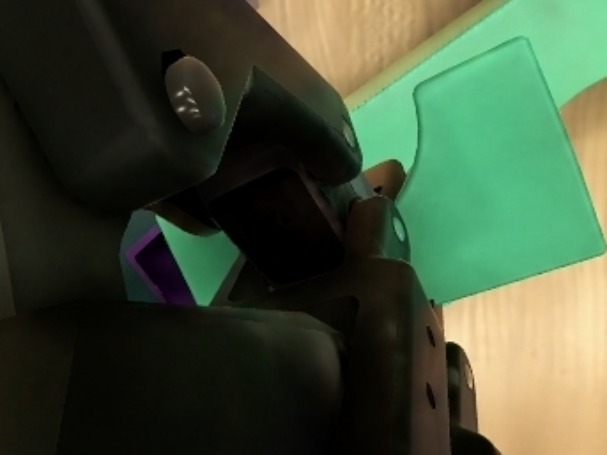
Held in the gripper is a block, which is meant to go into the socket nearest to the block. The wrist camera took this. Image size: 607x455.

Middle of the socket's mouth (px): [206, 284]
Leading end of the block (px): [217, 266]
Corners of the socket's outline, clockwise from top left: [132, 257], [188, 205], [263, 306], [227, 379]
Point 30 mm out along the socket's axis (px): [292, 233]
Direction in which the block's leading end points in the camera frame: [-0.83, 0.33, 0.45]
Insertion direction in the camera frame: [-0.75, 0.47, 0.47]
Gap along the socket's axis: 13.7 mm
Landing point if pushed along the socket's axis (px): [178, 290]
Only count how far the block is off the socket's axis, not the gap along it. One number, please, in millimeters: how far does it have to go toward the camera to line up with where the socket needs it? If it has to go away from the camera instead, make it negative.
-13.6 mm
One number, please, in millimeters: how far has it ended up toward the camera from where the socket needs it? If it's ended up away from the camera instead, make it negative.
+13.6 mm
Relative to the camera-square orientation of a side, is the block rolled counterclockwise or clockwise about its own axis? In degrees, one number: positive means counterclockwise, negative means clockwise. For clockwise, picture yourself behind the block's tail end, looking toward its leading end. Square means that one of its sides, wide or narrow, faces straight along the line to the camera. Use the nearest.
8
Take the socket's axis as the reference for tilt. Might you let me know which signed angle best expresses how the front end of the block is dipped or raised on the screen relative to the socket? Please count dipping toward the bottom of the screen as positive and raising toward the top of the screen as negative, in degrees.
-9°
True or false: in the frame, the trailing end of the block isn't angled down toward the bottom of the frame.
False
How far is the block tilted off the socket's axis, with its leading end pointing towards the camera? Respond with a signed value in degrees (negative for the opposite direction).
1
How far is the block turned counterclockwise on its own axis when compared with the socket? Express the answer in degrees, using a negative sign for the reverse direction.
-8
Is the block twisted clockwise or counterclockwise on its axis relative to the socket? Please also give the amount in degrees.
Clockwise, 8°
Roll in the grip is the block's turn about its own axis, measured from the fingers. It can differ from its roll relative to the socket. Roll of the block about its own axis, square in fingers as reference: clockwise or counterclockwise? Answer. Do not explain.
Clockwise
